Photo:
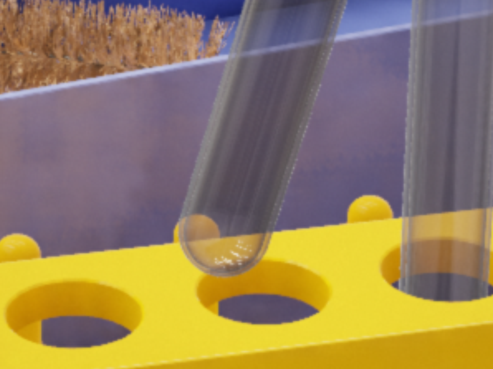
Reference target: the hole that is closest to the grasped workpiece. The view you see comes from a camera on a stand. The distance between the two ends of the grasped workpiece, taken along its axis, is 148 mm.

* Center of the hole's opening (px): (263, 290)
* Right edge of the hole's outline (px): (330, 291)
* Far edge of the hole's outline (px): (263, 257)
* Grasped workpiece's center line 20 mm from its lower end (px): (244, 168)
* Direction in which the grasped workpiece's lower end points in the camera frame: [-0.28, 0.82, 0.51]
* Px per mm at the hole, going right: 6.1
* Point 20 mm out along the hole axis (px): (266, 182)
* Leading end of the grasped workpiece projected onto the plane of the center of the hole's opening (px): (212, 298)
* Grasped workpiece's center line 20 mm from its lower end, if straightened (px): (215, 158)
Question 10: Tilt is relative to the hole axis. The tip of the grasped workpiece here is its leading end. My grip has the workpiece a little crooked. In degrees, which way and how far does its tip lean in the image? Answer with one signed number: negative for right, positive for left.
13.3°
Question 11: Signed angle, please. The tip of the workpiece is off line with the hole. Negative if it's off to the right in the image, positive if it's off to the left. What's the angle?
13.3°
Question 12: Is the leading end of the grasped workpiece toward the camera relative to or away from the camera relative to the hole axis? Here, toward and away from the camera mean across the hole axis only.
Toward
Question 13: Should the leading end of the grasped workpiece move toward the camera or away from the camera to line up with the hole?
Away
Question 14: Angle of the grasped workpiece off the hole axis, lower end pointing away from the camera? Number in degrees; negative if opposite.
+5.7
